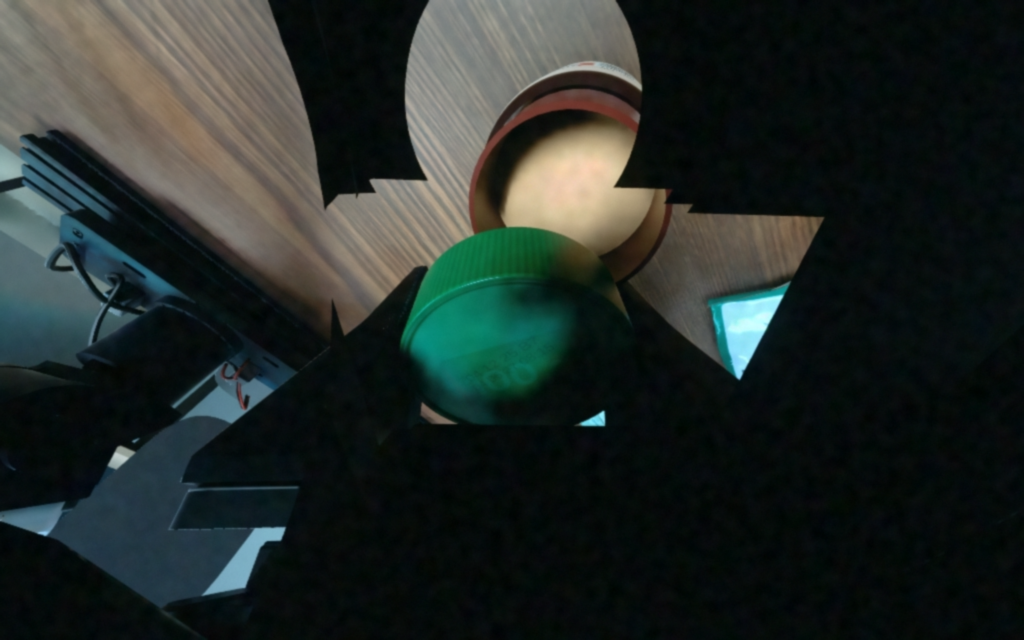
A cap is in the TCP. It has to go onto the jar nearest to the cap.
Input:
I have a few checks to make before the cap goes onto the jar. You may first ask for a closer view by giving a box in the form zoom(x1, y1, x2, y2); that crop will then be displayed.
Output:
zoom(260, 0, 820, 560)
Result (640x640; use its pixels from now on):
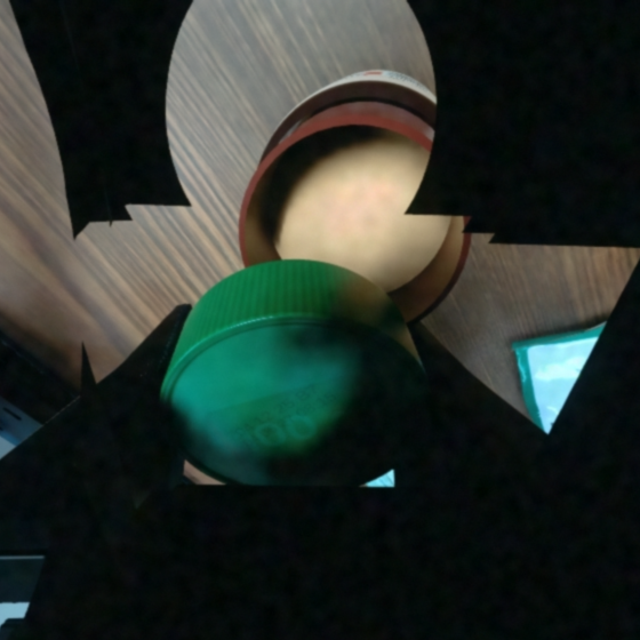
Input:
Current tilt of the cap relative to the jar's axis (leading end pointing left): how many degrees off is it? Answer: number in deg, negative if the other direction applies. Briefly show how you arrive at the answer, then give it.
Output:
Leading end at [294, 366]
20 mm back along its center line: [295, 416]
If it were straight, that would be at [278, 416]
The difference has a component of 16.1 px right
At about 3.85 px/mm, that's 16.1 / 3.85 = 4.2 mm
Its back end leans asin(4.2 / 20) = 12° that way, so its leading end points left
Answer: 12
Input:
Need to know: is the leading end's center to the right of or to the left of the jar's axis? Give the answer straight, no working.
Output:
left
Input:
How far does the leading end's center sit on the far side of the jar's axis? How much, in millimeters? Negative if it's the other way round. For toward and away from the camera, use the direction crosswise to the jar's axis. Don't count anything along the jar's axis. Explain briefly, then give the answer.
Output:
Leading end at [294, 366], jar at [346, 251]
Gap along the axis ≈ 12.6 mm
Pushed straight on, it lands at [302, 340]
Its miss has a component of 96.1 px to the far side
Scale that way ≈ 2.91 px/mm
Offset = 96.1 / 2.91 = 33.0 mm
Answer: 33.0
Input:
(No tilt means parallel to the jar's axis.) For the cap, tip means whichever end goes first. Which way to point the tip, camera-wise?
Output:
Toward the camera.
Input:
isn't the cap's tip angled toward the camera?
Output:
no
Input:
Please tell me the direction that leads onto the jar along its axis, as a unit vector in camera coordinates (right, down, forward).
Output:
[0.22, -0.66, 0.72]
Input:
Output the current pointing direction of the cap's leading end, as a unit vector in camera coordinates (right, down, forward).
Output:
[0.01, -0.65, 0.76]
